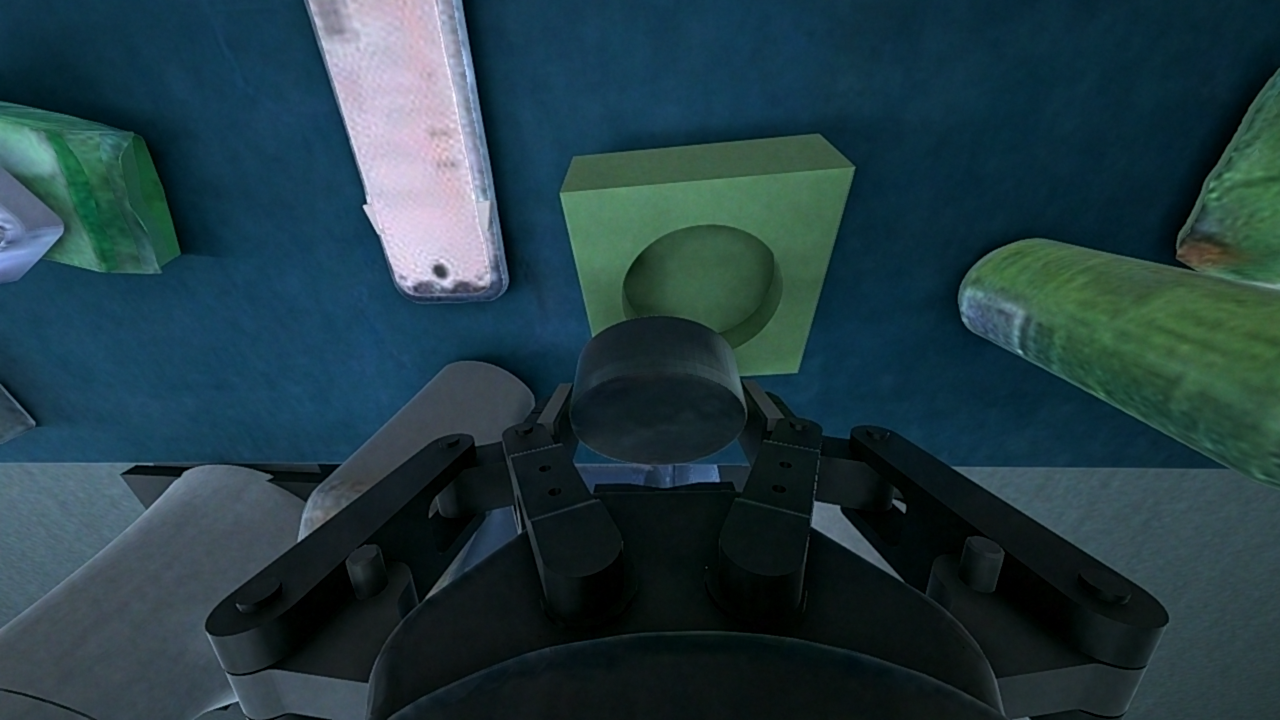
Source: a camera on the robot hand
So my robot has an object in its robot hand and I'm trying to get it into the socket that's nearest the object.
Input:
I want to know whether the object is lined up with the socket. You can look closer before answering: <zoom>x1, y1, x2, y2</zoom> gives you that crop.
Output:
<zoom>410, 140, 870, 600</zoom>
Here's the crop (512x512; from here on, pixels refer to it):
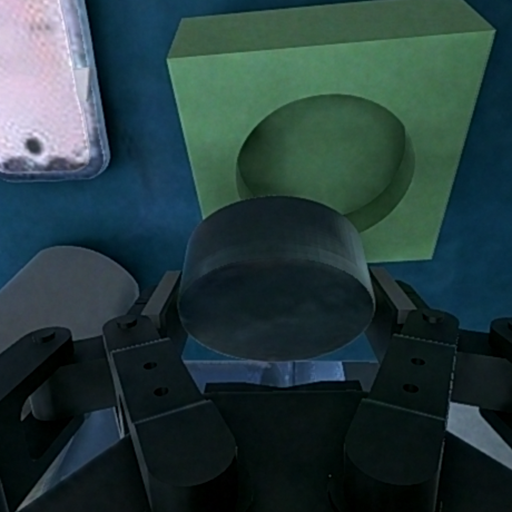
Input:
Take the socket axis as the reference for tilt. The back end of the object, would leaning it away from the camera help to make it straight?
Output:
No
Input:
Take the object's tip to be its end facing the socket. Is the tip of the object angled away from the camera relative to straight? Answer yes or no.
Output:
no
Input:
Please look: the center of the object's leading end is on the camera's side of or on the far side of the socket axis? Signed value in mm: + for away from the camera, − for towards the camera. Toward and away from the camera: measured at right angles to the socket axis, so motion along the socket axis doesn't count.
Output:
10
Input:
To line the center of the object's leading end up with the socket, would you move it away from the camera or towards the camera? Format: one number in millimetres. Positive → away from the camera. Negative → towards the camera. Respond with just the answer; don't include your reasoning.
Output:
-10
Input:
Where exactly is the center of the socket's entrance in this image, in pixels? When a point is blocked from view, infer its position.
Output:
x=324, y=178
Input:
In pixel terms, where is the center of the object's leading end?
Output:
x=274, y=259
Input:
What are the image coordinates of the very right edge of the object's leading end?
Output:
x=363, y=251
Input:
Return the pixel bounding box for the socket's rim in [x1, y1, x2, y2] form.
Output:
[235, 93, 414, 241]
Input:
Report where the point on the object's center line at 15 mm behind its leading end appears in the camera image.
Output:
x=275, y=295
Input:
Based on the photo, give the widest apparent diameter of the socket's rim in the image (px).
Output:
181
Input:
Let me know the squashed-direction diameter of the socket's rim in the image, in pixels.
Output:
145
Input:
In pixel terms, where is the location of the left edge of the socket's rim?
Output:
x=236, y=188
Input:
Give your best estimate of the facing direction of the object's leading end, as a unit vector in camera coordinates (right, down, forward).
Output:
[0.00, -0.75, 0.66]
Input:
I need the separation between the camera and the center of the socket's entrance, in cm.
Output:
16.9 cm
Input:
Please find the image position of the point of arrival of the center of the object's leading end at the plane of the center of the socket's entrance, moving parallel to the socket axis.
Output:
x=272, y=204
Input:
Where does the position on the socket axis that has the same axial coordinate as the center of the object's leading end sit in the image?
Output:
x=333, y=232
